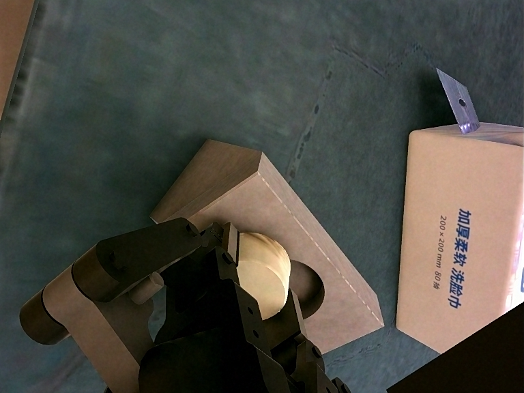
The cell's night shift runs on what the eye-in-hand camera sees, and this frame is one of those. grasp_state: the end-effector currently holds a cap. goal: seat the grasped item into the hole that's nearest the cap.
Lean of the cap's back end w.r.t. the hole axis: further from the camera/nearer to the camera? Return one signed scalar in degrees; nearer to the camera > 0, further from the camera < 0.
-1
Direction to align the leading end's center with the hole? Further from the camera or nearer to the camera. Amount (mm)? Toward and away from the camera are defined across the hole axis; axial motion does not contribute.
Further, 16.8 mm
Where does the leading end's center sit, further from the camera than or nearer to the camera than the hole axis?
Nearer
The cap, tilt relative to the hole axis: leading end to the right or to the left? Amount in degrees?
Right, 1°
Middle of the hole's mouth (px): (283, 292)
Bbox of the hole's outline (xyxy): [243, 258, 324, 322]
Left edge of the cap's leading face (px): (213, 260)
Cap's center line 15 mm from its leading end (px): (247, 285)
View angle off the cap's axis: 38°
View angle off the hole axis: 40°
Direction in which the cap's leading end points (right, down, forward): [0.11, -0.46, 0.88]
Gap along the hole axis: 3.0 mm
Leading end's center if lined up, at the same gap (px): (283, 296)
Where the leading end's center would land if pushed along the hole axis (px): (252, 261)
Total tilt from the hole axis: 1°
